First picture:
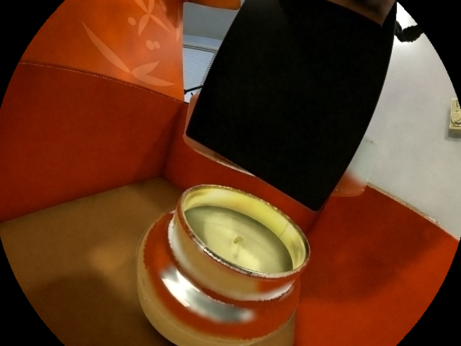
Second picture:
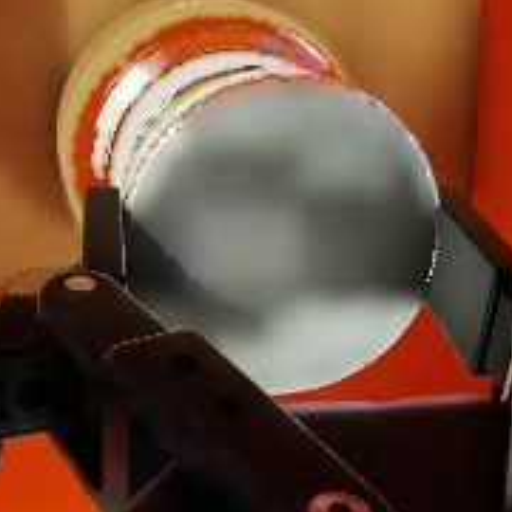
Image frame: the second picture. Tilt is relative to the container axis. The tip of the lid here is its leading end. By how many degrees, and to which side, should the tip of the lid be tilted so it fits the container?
8° to the left
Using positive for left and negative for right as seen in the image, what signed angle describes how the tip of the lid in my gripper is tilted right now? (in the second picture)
-8°
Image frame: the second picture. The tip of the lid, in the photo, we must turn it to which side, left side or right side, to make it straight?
left
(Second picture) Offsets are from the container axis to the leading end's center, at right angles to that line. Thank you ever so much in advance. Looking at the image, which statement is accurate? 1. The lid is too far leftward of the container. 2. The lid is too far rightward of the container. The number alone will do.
1
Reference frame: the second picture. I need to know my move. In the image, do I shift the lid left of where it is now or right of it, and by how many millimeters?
Right of it, 2.1 mm
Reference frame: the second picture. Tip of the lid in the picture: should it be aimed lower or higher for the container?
higher
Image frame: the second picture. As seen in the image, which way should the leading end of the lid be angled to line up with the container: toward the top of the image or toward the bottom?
top
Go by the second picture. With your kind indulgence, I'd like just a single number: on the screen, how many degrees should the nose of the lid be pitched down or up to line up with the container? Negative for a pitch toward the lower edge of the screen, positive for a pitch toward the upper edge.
+8°
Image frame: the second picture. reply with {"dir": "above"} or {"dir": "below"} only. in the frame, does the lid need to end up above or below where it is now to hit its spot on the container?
{"dir": "below"}
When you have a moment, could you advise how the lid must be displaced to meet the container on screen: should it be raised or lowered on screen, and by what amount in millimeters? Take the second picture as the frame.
Lowered, 1.8 mm
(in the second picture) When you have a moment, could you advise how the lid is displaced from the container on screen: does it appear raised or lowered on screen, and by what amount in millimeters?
Raised, 1.8 mm
